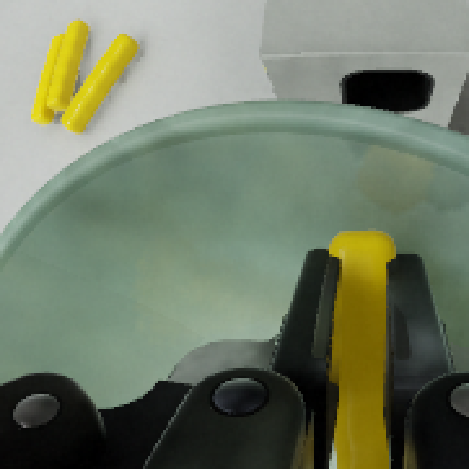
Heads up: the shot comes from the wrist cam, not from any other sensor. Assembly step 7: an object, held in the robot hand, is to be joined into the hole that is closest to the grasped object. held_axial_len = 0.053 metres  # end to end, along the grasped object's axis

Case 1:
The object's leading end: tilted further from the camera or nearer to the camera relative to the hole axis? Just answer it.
nearer
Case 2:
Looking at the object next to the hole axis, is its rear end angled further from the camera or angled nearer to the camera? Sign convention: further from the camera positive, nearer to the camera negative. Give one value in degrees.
10
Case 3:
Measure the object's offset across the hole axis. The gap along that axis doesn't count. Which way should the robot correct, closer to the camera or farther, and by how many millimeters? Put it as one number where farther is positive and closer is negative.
+5.5 mm
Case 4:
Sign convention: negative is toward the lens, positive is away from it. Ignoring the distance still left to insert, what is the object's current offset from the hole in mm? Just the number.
-5.5
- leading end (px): [362, 230]
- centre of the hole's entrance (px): [387, 93]
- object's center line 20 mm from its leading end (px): [364, 343]
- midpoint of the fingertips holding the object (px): [366, 306]
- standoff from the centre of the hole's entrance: 29.8 mm
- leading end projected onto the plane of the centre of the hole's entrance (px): [360, 80]
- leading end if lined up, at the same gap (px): [391, 235]
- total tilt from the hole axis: 10°
